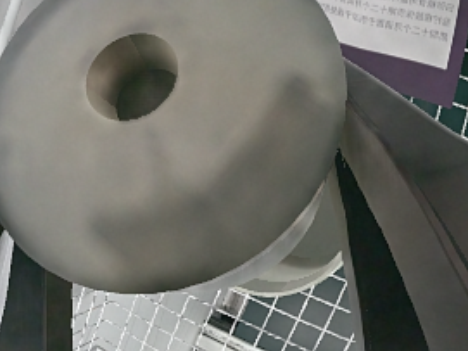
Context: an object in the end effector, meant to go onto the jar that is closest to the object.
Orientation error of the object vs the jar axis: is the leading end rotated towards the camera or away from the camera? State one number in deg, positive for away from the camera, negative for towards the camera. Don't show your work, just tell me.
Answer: +11
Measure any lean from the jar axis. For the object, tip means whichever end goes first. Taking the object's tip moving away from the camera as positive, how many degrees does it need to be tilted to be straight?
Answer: -11°
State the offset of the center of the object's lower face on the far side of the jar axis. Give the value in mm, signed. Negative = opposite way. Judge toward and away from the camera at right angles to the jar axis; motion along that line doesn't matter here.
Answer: +7.2
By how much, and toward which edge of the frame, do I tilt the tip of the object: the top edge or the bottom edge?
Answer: 14° toward the top edge
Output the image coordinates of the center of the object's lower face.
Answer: (197, 163)
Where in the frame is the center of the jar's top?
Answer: (265, 205)
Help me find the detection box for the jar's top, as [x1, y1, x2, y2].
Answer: [180, 111, 360, 296]
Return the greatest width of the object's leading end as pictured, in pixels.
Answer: 249
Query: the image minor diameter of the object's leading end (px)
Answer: 231
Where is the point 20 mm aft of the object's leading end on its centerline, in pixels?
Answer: (168, 125)
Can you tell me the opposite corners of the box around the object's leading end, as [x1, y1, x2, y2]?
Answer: [84, 54, 325, 292]
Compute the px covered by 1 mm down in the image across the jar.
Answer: 4.1
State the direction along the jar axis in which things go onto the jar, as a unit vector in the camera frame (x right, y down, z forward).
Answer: [0.47, 0.09, 0.88]
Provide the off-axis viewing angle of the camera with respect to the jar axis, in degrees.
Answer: 14
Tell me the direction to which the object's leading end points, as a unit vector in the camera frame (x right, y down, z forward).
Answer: [0.30, 0.35, 0.89]
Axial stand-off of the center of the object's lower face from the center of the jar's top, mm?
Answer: Hard to tell from nearly end-on: about 20 to 32 mm. A look from the side would settle it.
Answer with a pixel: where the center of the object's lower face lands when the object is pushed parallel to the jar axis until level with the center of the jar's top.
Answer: (235, 166)
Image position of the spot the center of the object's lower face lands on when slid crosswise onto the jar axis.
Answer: (235, 213)
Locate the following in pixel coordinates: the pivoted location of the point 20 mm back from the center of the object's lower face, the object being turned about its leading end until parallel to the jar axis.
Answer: (146, 158)
